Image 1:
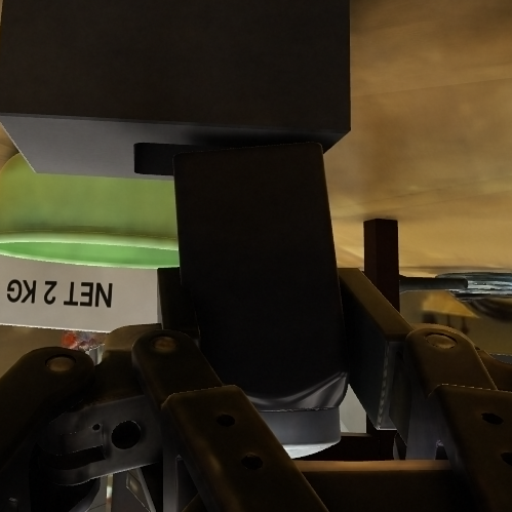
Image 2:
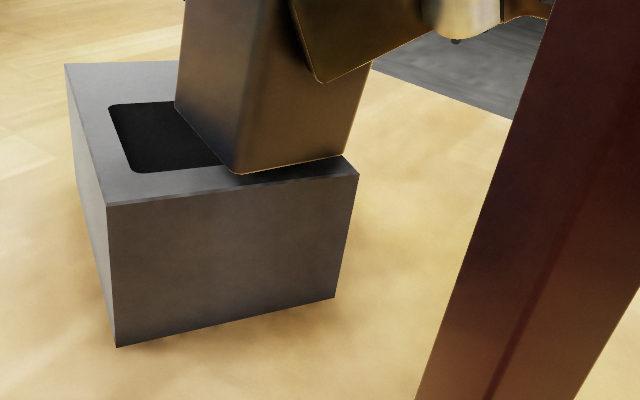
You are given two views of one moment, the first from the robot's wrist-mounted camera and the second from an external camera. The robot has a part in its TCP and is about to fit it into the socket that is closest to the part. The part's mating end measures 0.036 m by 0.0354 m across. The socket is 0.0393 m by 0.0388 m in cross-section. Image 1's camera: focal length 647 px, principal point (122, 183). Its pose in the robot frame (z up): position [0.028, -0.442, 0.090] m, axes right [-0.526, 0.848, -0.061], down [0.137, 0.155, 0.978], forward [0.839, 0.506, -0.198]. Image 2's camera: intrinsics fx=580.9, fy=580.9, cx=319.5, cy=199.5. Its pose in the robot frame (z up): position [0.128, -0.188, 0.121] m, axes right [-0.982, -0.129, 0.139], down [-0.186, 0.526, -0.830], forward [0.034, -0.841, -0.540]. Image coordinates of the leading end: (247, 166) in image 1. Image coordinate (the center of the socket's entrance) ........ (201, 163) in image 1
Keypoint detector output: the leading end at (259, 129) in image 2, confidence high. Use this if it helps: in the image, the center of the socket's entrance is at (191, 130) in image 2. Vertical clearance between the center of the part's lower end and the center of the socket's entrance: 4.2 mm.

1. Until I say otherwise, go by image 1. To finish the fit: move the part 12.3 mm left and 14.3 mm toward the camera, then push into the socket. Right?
No. That move goes the wrong way. Swing the part's rear end 5° left and 3° away from the camera, pivoting on its leading end. Twist it 11° clockwise, as seen from its rear end. Move the part 12.3 mm left and 14.3 mm away from the camera. Then push it straight in.
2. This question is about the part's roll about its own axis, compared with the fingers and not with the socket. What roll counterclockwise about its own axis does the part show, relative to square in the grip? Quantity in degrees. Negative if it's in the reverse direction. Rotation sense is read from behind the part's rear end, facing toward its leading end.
11
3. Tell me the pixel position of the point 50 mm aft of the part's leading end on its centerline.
(261, 364)
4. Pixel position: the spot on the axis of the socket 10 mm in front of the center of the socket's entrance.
(200, 197)
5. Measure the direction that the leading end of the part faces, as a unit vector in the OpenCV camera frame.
[-0.02, -0.97, 0.26]
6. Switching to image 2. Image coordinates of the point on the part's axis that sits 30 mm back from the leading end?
(280, 23)
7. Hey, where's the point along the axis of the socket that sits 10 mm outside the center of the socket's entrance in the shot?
(192, 97)
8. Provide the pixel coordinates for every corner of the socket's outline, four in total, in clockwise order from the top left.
(106, 104), (235, 97), (282, 158), (132, 174)
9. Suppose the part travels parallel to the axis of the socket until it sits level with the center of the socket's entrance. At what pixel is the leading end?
(257, 143)
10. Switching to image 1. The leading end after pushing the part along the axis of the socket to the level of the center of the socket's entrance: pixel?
(247, 151)
